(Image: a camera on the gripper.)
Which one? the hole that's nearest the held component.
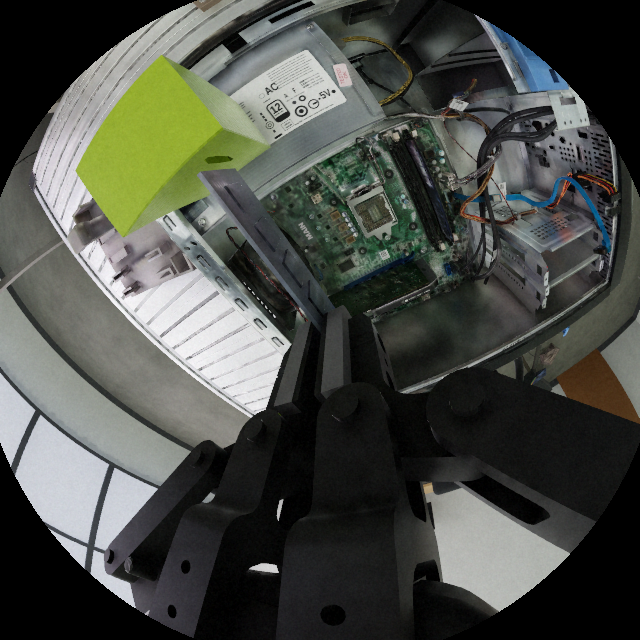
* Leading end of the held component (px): (219, 170)
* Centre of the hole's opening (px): (220, 159)
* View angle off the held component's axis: 79 deg
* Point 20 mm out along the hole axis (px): (249, 197)
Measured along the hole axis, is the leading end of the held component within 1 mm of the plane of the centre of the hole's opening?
No
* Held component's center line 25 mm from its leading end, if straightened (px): (268, 234)
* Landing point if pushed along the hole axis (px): (203, 150)
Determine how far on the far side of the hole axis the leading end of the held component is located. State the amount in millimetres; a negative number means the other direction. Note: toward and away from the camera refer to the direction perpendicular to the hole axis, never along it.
-24.3
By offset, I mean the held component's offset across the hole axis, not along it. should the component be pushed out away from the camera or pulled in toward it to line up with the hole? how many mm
pushed out away from the camera, 24.3 mm
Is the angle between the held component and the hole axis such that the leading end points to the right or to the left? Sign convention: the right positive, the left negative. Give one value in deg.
+1
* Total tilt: 1 deg
